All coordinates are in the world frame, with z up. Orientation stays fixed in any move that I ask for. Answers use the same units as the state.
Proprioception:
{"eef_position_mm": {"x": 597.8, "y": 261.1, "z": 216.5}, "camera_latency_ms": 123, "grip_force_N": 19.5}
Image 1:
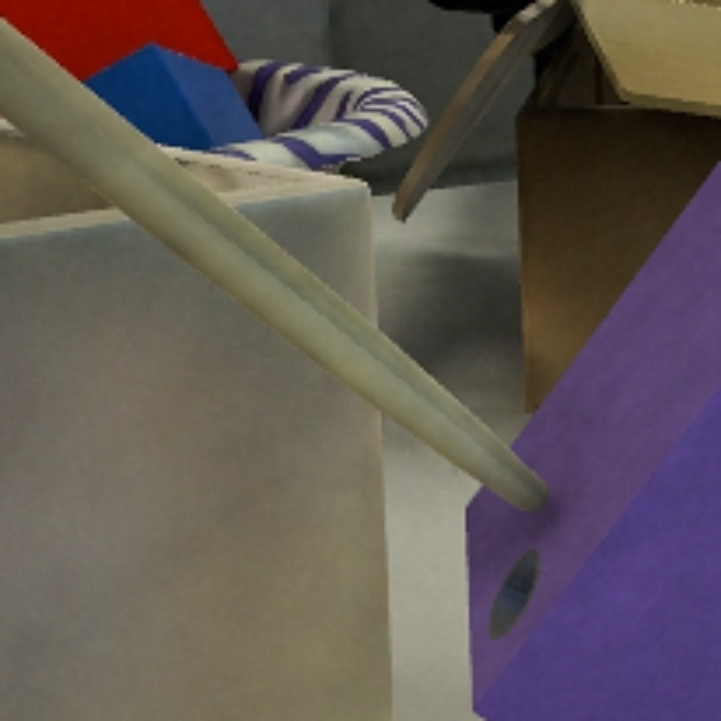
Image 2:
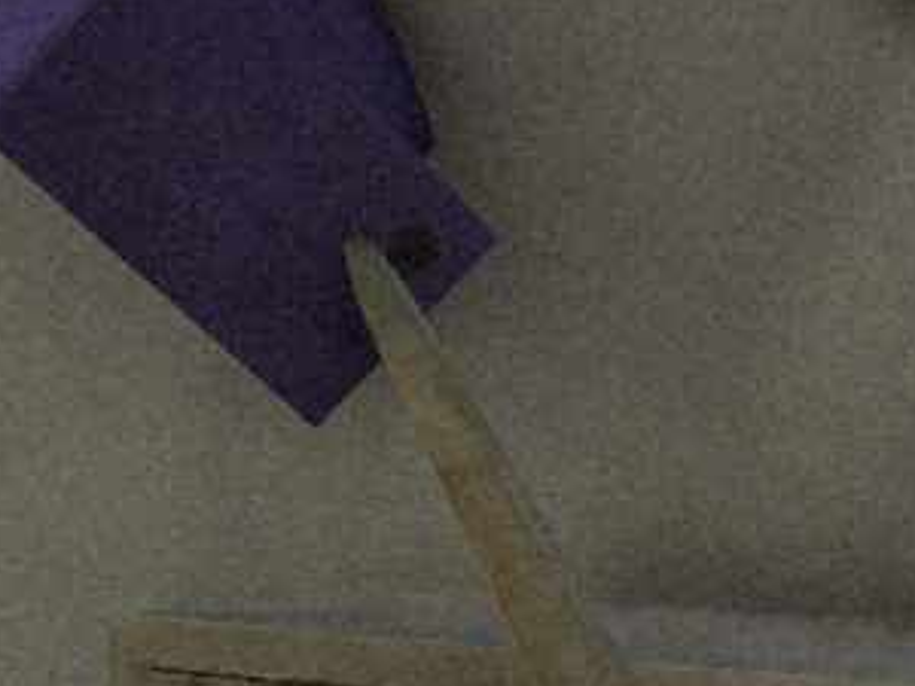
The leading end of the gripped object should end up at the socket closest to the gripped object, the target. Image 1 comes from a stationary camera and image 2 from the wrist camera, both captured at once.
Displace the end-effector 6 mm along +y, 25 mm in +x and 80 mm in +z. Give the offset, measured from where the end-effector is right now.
{"x": 25.0, "y": 6.0, "z": 80.0}
